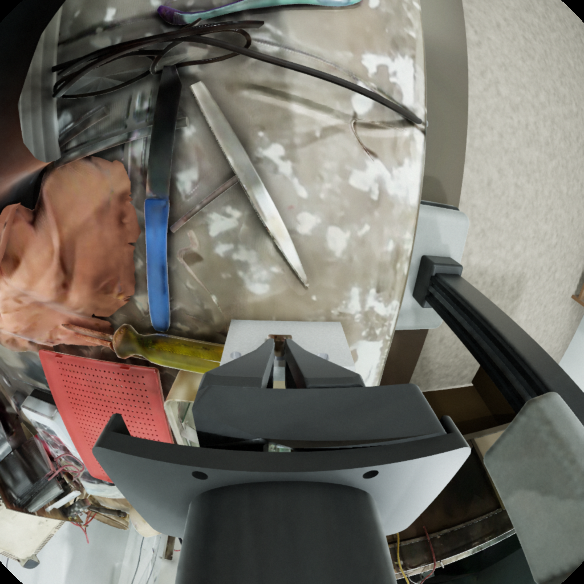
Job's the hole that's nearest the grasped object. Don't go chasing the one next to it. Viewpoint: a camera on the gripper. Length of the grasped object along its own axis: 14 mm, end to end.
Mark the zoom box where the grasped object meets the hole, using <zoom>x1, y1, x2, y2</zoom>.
<zoom>210, 300, 310, 400</zoom>
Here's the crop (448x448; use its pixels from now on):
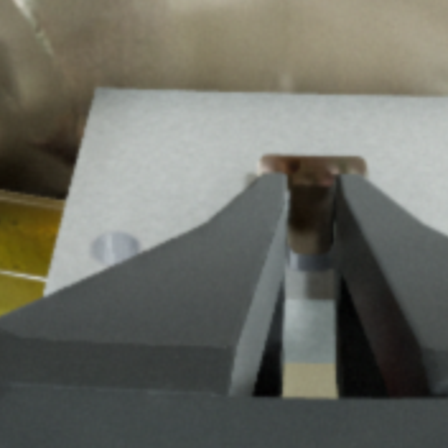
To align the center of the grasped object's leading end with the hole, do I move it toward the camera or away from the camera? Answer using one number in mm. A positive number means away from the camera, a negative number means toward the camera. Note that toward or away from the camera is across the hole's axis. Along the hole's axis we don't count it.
5.0
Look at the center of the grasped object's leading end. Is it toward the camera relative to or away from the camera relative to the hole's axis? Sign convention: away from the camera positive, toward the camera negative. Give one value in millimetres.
-5.0
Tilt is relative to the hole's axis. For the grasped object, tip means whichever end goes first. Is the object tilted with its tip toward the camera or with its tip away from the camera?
It's tilted 8° with its tip away from the camera.
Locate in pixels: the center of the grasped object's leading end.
[310, 242]
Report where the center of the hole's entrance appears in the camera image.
[311, 254]
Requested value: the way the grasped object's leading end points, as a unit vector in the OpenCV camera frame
[-0.06, 0.81, 0.58]
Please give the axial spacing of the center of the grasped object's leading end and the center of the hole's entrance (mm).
6.4 mm
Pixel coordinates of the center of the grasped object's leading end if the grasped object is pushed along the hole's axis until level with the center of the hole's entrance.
[309, 278]
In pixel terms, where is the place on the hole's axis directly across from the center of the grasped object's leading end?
[312, 219]
